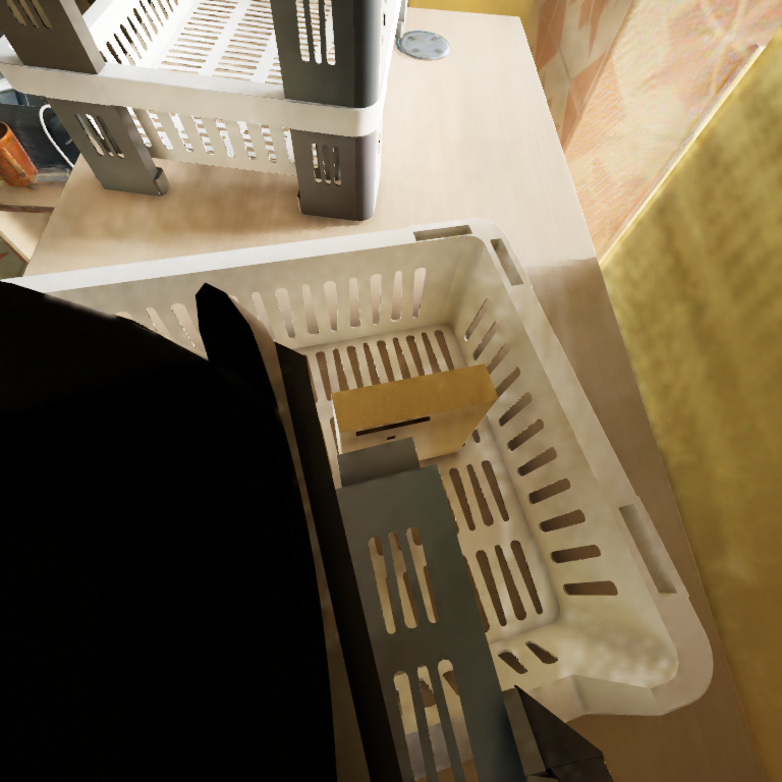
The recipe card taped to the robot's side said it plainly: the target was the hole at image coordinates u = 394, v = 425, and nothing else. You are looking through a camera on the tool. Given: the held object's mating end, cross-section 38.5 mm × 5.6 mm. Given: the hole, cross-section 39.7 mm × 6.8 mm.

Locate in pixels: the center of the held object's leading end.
(375, 447)

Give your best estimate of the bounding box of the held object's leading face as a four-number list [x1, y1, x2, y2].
[336, 436, 413, 458]

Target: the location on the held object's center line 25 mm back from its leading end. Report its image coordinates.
(386, 497)

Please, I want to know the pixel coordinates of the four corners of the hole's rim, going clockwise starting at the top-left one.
(355, 431), (432, 415), (430, 420), (355, 436)

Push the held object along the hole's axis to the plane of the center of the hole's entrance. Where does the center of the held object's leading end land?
(371, 431)

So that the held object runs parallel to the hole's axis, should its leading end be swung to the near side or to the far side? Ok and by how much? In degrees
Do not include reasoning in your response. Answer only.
3 degrees to the near side

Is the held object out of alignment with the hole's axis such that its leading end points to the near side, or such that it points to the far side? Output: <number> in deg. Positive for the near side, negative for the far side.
-3

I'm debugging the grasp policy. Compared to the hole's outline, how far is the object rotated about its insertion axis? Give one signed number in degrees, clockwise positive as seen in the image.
-9°

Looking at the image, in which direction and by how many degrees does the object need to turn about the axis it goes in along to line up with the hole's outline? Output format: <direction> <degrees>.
clockwise 9

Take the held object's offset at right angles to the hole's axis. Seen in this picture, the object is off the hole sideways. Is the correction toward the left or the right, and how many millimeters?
Toward the right, 12.0 mm

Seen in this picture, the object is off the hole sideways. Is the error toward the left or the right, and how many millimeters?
Toward the left, 12.0 mm

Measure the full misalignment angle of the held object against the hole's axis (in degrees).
3
